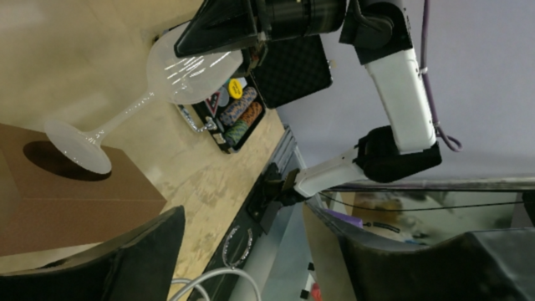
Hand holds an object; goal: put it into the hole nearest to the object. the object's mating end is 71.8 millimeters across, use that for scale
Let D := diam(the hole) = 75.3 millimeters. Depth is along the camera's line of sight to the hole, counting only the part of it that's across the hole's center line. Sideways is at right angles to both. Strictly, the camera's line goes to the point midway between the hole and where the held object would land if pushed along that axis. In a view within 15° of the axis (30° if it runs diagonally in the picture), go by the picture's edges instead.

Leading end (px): (79, 148)
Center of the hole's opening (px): (72, 160)
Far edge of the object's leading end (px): (85, 138)
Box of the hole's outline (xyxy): [22, 140, 111, 181]
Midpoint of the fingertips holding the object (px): (180, 59)
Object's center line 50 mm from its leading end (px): (120, 118)
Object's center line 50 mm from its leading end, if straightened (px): (103, 107)
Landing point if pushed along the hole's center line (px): (72, 160)
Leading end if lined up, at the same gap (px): (79, 148)
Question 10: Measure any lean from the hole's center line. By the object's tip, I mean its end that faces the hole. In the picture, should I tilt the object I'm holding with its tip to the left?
No
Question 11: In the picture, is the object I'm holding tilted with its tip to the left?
Yes
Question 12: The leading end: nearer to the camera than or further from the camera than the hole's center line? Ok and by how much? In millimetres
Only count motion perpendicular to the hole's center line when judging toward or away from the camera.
Hard to tell from this view: probably between 2.0 mm nearer and 8.0 mm further. A closer look or another angle would help.
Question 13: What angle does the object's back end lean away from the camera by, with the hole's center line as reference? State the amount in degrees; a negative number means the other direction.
1
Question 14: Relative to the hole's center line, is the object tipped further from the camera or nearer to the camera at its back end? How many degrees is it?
Further, 1 degree
